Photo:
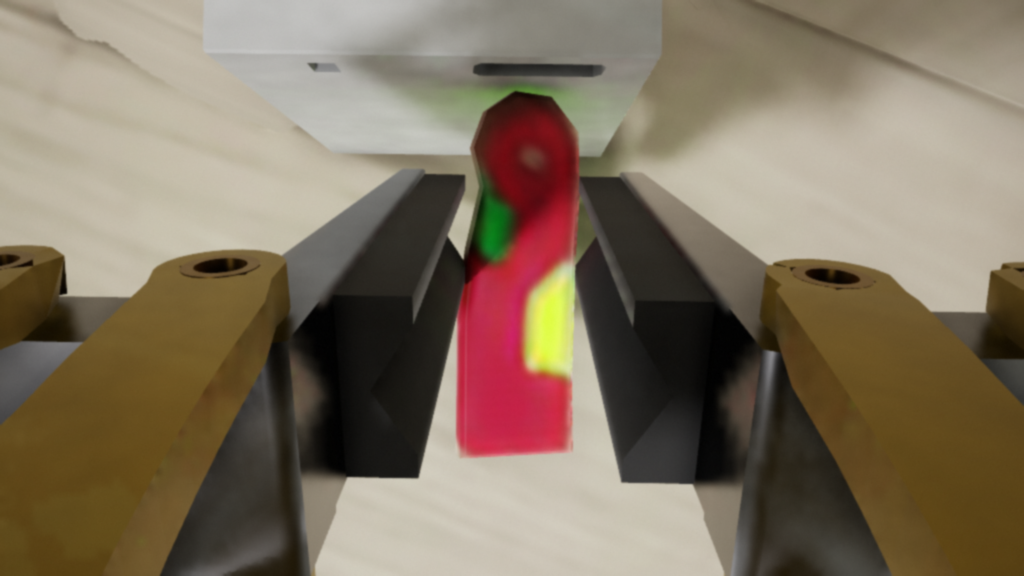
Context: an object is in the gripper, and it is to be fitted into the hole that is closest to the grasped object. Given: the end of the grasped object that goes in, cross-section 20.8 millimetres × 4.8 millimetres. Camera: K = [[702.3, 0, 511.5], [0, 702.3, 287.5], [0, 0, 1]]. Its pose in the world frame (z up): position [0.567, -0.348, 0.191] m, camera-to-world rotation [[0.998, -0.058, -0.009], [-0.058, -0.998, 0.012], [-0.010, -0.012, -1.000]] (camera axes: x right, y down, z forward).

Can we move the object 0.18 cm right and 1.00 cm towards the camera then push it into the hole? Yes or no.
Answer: No. Tilt the object's back end 13 deg towards the camera, pivoting on its leading end. Turn it 13 deg counterclockwise, as seen from its back end. Then make that move, and slide it straight in.

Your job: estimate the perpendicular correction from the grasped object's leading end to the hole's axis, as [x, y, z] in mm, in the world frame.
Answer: [1.7, -0.1, 10.0]

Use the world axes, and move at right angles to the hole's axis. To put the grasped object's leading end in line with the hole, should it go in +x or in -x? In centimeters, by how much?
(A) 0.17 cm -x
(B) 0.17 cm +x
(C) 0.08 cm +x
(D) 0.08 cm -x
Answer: B

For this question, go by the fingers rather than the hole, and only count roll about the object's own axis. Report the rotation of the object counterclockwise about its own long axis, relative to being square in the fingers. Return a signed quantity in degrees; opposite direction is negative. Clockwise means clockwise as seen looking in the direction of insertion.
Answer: -13

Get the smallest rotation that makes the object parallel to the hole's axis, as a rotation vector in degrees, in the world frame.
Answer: [-12, 1, 1]

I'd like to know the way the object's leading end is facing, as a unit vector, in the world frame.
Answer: [0.09, 0.97, 0.22]

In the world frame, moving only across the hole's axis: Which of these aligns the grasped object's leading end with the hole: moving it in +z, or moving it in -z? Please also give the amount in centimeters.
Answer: +z, 1.00 cm

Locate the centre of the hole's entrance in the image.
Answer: [538, 70]

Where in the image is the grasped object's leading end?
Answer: [527, 92]

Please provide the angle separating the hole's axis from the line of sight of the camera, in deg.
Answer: 72 deg

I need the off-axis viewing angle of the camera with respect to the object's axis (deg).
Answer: 86 deg

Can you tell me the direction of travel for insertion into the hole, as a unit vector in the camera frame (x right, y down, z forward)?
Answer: [0.01, -1.00, 0.01]

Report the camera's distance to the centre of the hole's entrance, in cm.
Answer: 12.5 cm

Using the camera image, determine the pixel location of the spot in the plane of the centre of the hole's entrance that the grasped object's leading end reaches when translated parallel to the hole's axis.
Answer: [527, 87]
